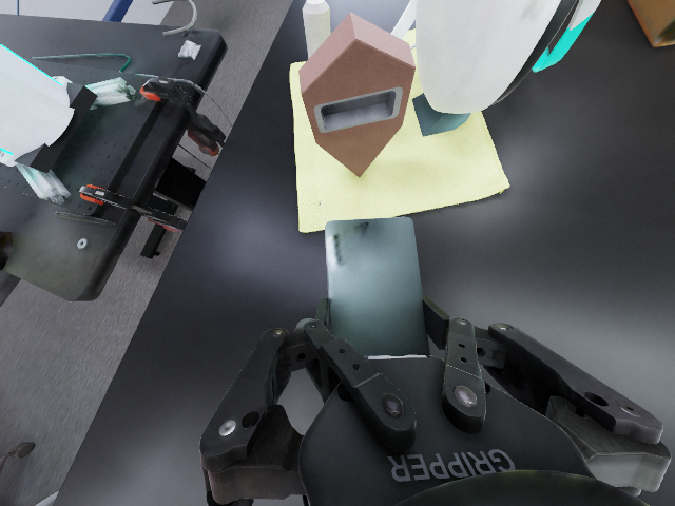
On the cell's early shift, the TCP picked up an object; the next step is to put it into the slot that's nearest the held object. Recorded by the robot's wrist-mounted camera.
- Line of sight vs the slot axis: 42.3°
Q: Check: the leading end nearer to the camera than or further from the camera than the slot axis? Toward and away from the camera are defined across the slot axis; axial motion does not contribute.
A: Nearer
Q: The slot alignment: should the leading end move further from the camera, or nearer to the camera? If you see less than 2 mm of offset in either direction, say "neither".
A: Further
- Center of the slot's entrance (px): [357, 112]
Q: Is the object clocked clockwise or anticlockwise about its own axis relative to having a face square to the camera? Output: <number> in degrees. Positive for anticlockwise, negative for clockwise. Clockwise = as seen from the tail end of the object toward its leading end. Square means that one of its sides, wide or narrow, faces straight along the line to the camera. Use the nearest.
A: -10.9
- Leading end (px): [366, 222]
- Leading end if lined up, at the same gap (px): [378, 223]
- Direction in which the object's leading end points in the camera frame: [-0.06, -0.98, 0.16]
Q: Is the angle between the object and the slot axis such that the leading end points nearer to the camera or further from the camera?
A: Nearer
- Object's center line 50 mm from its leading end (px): [372, 280]
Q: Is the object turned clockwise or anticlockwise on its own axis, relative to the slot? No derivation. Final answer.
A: Clockwise
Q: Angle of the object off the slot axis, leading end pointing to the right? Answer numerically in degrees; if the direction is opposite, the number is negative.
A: 4.5
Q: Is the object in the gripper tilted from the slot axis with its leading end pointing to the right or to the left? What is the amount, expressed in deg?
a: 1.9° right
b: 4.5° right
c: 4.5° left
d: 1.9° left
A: b
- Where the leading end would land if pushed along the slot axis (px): [347, 106]
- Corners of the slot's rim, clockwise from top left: [319, 107], [396, 89], [392, 116], [324, 130]
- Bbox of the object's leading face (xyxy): [327, 215, 411, 228]
